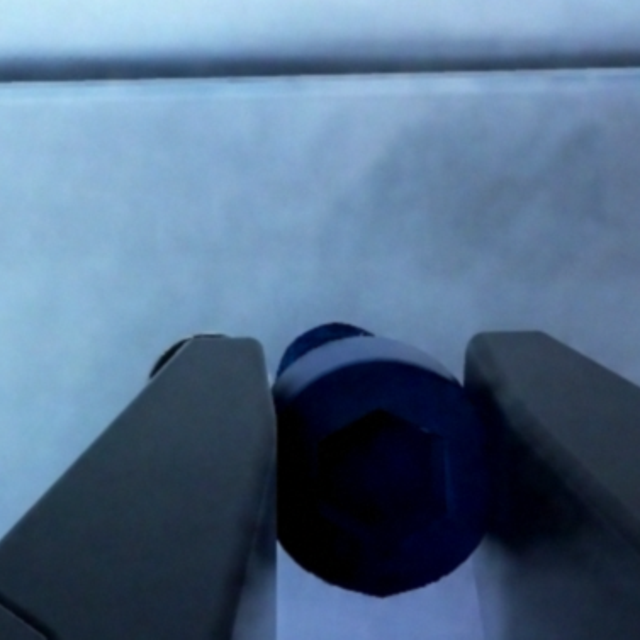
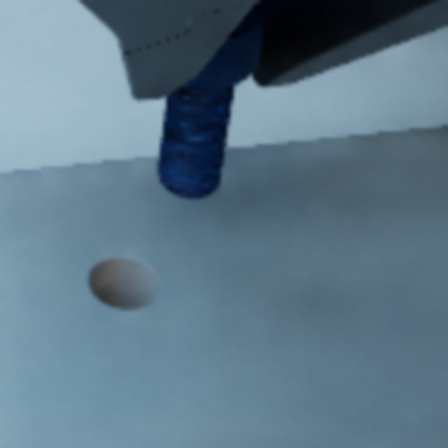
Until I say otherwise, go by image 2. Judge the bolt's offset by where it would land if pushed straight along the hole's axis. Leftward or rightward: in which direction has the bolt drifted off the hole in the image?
Rightward
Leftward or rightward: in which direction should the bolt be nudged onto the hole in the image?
Leftward
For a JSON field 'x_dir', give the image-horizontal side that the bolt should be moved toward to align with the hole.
left
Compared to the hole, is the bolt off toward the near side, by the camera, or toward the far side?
Toward the far side, 6.0 mm.
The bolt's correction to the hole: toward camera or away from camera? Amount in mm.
Toward camera, 6.0 mm.
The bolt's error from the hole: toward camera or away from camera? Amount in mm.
Away from camera, 6.0 mm.
